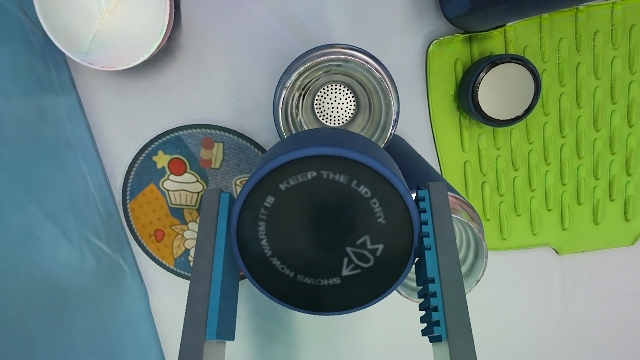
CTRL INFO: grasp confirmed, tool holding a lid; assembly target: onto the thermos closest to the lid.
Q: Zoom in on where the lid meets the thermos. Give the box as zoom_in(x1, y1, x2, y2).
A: zoom_in(150, 0, 500, 350)
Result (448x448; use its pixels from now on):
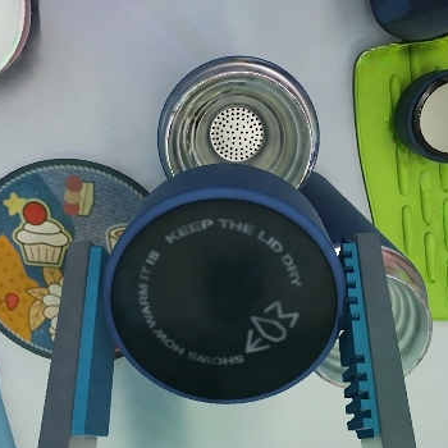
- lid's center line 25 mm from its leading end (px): [223, 302]
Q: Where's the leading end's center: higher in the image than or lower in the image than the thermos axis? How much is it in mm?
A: lower, 31.9 mm
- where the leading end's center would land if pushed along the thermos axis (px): [226, 234]
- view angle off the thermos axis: 6.7°
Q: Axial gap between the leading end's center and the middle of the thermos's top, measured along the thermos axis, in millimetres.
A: Can't tell exactly when looking along the axis: about 15 to 34 mm. A look from the side would settle it.
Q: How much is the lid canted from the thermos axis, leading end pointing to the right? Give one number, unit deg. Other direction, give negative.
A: 0.9
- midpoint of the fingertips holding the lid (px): [223, 255]
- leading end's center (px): [225, 263]
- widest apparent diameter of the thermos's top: 151 px
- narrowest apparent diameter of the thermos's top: 148 px
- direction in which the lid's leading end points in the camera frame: [0.04, -0.35, 0.94]
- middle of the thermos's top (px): [238, 147]
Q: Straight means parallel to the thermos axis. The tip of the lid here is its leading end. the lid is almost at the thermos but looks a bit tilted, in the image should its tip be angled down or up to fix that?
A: its tip should be angled down.
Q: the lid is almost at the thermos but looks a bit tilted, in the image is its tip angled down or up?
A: its tip is angled up.
